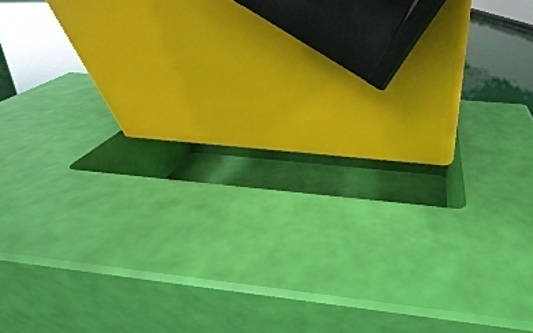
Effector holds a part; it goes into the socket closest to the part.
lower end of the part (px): [300, 104]
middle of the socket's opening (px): [287, 137]
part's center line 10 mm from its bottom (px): [291, 58]
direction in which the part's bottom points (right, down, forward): [0.07, 0.73, 0.68]
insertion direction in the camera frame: [-0.02, 0.82, 0.57]
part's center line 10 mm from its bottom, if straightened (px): [296, 55]
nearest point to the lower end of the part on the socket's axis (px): [285, 117]
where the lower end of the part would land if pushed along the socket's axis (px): [302, 123]
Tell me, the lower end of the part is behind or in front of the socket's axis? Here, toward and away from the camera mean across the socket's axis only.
behind
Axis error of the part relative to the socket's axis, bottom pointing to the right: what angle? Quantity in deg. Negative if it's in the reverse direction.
6.3
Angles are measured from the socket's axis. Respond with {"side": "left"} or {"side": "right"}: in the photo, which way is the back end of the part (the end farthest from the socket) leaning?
{"side": "left"}
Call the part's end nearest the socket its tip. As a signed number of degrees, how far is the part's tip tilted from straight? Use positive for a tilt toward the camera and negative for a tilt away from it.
-7.4°
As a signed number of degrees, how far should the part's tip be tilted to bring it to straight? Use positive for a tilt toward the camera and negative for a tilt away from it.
+7.4°
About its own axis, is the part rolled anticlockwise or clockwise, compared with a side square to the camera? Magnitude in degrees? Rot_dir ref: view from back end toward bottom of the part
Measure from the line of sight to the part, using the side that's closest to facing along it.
25.3° clockwise
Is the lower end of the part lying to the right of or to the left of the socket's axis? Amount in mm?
3.2 mm right
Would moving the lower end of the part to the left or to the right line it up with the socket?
left
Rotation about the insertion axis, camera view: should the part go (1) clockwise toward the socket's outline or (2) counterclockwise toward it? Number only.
2
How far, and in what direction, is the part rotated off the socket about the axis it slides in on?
4.6 degrees clockwise
